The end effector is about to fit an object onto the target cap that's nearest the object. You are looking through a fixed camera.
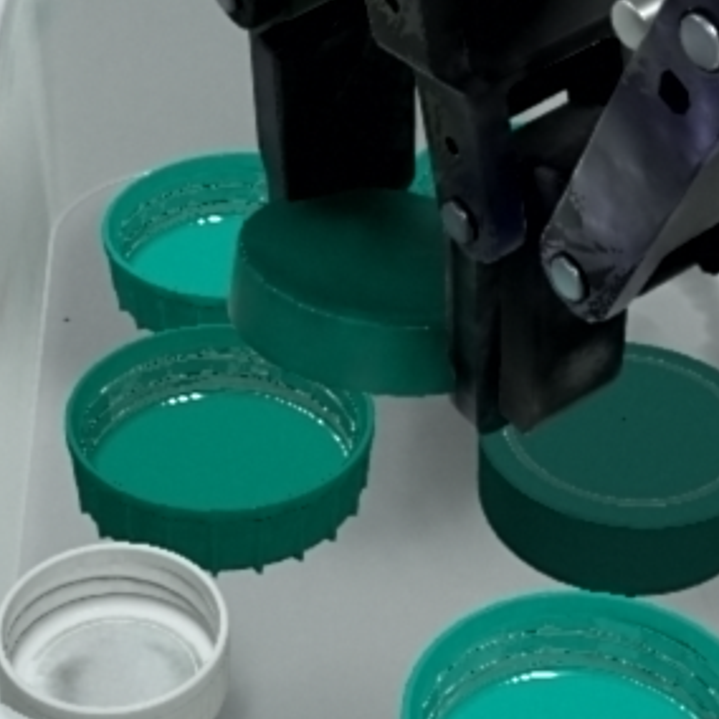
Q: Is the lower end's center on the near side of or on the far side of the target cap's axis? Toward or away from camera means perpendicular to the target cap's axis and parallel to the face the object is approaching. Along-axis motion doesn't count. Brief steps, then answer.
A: Lower end at [377, 317], target cap at [220, 409]
Gap along the axis ≈ 4.4 mm
Pushed straight on, it lands at [376, 343]
Its miss has a component of 66.5 px to the far side
Scale that way ≈ 4.44 px/mm
Offset = 66.5 / 4.44 = 15.0 mm
=> Far side

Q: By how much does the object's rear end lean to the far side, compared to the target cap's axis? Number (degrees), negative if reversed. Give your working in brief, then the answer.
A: Lower end at [377, 317]
10 mm back along its center line: [386, 253]
If it were straight, that would be at [379, 256]
The difference has a component of 3.9 px to the far side
At about 4.08 px/mm, that's 3.9 / 4.08 = 1.0 mm
Its rear end leans asin(1.0 / 10) = 6° that way, so its lower end points to the near side
=> 6

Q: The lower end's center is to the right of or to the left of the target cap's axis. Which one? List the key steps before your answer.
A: Lower end at [377, 317], target cap at [220, 409]
Gap along the axis ≈ 4.4 mm
Pushed straight on, it lands at [376, 343]
Its miss has a component of 156.3 px right
Scale that way ≈ 7.38 px/mm
Offset = 156.3 / 7.38 = 21.2 mm
=> Right

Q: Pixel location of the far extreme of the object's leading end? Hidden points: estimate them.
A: [371, 247]

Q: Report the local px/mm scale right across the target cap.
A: 7.6

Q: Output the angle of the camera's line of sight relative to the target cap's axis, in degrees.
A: 52

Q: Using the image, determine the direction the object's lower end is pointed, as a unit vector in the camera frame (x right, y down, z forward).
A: [-0.11, 0.90, 0.43]

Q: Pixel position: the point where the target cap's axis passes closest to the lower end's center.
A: [219, 382]
